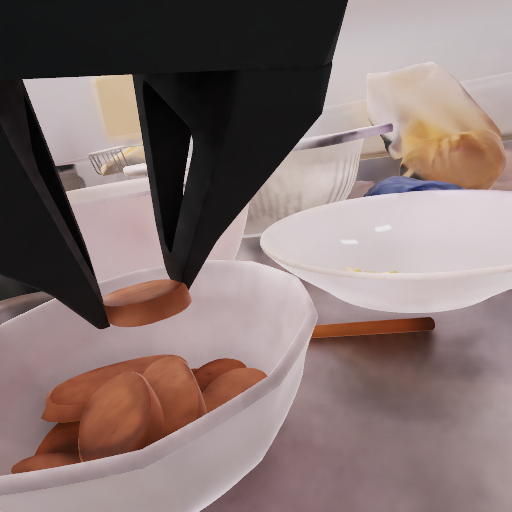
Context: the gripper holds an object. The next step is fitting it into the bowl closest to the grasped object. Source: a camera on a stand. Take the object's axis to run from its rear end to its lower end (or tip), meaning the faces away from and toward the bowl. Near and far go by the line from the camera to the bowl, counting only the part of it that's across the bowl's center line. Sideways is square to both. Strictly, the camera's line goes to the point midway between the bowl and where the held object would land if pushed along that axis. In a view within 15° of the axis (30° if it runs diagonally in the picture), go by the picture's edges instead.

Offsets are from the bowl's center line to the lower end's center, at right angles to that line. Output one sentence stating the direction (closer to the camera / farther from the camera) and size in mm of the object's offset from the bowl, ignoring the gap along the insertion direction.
The object is 6.1 mm closer to the camera.

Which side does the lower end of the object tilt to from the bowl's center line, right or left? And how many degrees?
right, 1°

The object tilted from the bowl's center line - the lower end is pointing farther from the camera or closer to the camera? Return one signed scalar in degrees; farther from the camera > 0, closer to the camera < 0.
-12

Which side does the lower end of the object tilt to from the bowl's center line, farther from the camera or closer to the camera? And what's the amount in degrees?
closer, 12°

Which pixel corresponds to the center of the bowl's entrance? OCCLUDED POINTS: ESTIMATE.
[138, 319]

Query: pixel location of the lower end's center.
[146, 307]

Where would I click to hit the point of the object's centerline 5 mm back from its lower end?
[141, 292]

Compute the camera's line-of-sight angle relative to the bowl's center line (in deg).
67°

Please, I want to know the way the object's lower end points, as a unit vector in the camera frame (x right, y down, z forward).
[0.25, 0.96, 0.12]

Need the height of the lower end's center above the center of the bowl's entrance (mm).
5.7 mm

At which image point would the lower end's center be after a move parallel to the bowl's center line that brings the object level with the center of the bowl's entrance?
[150, 323]

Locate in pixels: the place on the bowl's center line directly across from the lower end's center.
[134, 304]
